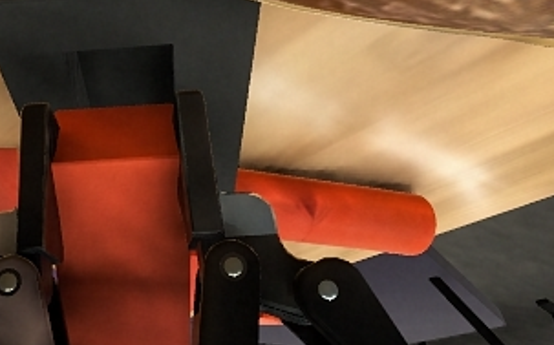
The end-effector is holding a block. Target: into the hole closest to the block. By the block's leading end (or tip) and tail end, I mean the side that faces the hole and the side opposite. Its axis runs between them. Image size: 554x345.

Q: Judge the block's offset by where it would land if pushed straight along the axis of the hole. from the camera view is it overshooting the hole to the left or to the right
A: to the left

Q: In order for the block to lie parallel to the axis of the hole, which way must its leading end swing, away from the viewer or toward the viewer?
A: Toward

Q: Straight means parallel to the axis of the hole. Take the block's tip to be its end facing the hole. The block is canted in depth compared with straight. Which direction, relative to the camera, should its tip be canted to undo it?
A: Toward the camera

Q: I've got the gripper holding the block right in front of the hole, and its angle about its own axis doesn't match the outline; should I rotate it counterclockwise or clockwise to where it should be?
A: Rotate it 3° counterclockwise.

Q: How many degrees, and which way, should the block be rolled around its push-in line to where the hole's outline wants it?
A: 3° counterclockwise.
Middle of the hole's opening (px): x=128, y=121
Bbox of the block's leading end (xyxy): [55, 102, 175, 296]
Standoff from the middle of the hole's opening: 39 mm
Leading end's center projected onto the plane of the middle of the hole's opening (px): x=122, y=121
